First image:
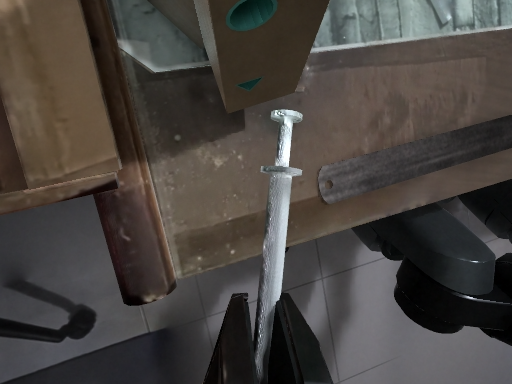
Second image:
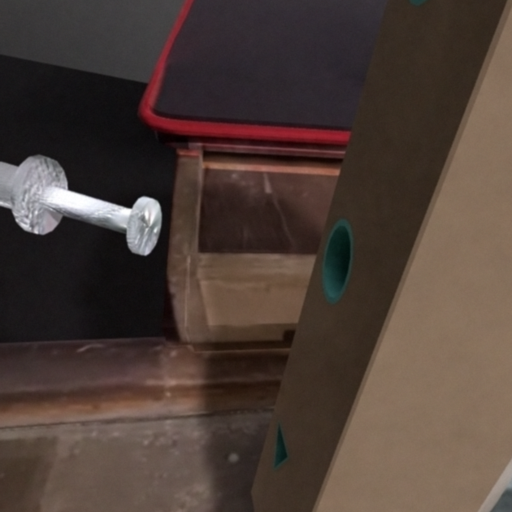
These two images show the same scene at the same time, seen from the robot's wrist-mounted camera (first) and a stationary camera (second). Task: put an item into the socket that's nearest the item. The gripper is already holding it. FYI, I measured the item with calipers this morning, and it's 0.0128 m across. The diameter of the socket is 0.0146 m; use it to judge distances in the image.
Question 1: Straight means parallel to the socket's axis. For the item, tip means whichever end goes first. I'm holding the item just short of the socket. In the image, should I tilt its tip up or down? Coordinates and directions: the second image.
Up
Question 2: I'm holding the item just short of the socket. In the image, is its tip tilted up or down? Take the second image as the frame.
Down
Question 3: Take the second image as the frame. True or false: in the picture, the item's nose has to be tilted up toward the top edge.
True
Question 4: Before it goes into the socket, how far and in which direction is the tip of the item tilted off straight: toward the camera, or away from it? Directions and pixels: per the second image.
23.5° toward the camera
